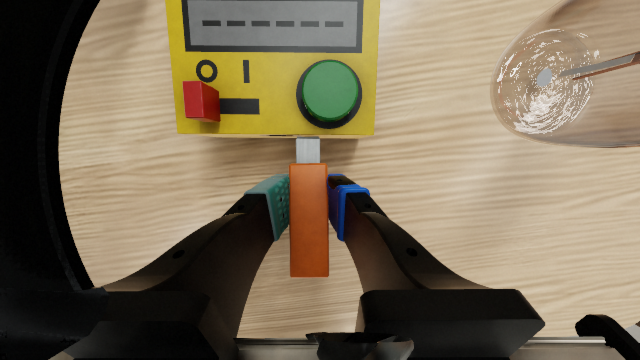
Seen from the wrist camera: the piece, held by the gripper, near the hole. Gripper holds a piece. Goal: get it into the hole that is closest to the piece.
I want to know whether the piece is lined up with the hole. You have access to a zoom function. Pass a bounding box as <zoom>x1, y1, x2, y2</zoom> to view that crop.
<zoom>240, 80, 410, 250</zoom>
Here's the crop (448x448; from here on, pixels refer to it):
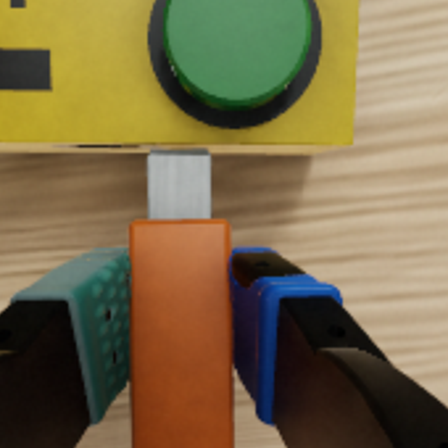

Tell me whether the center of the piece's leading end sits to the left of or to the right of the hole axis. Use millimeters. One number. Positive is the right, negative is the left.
15.3

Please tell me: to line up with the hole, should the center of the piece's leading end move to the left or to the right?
Left
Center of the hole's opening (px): (106, 146)
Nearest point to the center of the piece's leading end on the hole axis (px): (106, 153)
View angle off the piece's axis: 78°

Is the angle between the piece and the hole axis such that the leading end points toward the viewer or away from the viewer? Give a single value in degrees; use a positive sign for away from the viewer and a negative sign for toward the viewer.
10

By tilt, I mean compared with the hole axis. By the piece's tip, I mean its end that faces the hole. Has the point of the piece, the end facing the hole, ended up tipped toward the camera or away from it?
Away from it
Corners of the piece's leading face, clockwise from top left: (146, 148), (210, 147), (211, 153), (150, 154)

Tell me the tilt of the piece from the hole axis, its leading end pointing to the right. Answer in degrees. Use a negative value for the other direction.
0
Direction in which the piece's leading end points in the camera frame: [-0.01, -1.00, 0.02]
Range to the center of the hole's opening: 13.1 cm
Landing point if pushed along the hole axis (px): (179, 143)

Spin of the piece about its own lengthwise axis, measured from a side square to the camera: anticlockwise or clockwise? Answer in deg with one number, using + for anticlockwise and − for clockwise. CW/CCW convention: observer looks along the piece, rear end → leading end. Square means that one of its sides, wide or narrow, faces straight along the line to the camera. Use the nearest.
4
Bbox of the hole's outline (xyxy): [69, 145, 141, 147]
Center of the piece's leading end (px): (179, 150)
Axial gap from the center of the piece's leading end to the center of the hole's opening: 1.4 mm
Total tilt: 10°
